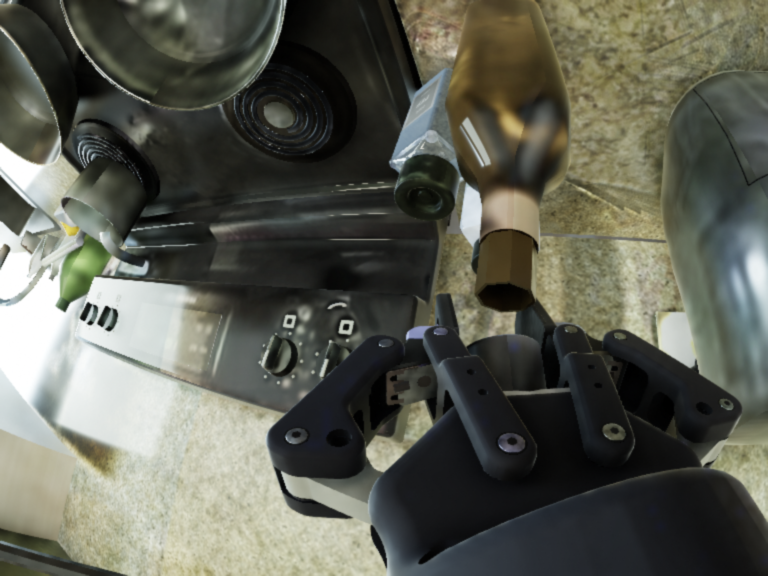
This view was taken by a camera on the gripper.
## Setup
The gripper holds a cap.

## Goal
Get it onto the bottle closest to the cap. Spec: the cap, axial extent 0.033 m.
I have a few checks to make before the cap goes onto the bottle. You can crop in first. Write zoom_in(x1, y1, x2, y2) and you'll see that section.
zoom_in(440, 240, 590, 390)
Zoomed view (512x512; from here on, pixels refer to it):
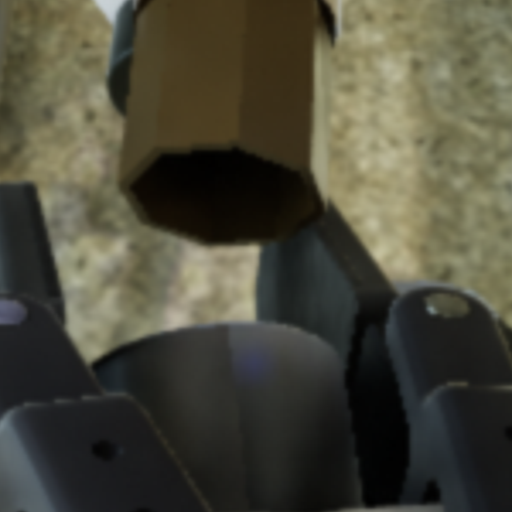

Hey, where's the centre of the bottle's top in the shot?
(222, 198)

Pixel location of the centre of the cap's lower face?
(204, 378)

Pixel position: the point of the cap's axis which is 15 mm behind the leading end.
(217, 506)

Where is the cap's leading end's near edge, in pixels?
(210, 316)

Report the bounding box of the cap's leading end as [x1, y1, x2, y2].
[68, 315, 340, 430]

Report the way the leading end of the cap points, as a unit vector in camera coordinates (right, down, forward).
[0.04, -0.83, 0.56]

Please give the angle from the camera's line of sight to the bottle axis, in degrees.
60.0°

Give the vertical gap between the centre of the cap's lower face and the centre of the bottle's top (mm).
23 mm

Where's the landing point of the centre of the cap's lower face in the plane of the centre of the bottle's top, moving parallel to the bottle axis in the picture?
(222, 198)

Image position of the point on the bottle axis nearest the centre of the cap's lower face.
(205, 378)

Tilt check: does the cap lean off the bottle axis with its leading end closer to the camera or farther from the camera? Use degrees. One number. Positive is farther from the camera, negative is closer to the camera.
2.0

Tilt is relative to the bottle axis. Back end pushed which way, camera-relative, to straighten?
Away from the camera.

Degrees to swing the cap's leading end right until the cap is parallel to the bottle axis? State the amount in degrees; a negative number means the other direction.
11.9

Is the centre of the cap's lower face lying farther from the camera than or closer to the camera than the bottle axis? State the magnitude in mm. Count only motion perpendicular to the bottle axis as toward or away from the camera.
0 mm
